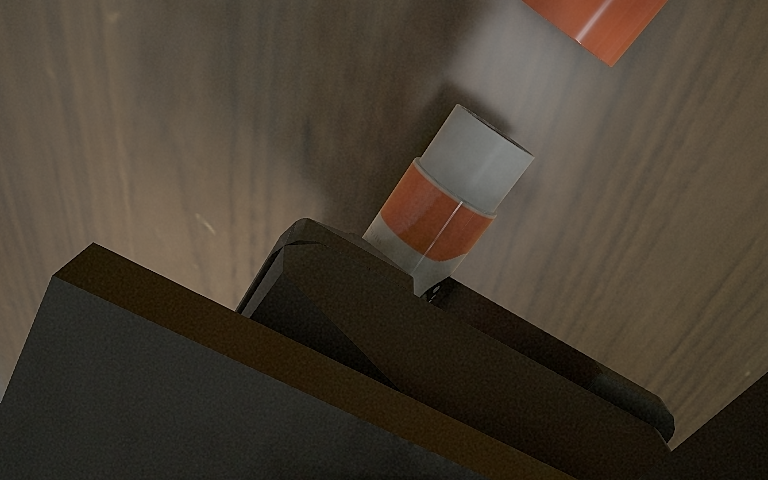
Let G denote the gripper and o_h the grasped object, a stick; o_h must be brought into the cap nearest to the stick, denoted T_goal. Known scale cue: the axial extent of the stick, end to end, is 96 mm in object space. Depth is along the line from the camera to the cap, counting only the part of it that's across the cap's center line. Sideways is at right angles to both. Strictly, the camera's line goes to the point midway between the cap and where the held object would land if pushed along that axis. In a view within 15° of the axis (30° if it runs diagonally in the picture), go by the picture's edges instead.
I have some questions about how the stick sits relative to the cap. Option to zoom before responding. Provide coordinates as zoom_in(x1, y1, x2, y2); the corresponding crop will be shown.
zoom_in(320, 0, 740, 420)
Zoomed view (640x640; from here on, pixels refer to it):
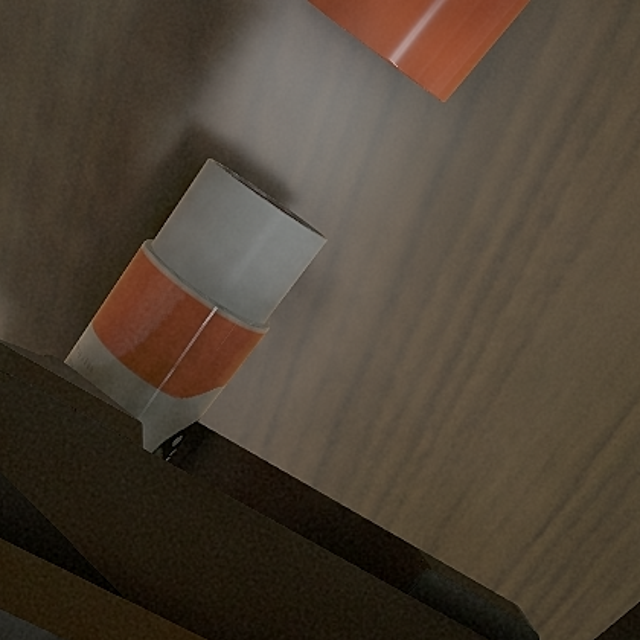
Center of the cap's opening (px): [372, 49]
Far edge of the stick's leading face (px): [270, 196]
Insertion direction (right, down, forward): [0.52, -0.70, -0.50]
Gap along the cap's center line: 26.8 mm
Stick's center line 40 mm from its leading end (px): [138, 380]
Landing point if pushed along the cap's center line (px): [380, 55]
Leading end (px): [268, 198]
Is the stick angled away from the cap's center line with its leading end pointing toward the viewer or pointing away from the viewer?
Away
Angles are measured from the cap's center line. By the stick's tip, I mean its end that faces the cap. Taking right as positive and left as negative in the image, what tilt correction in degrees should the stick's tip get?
3°
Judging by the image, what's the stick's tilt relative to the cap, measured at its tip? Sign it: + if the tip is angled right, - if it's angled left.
-3°
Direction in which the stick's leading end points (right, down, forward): [0.53, -0.78, -0.33]
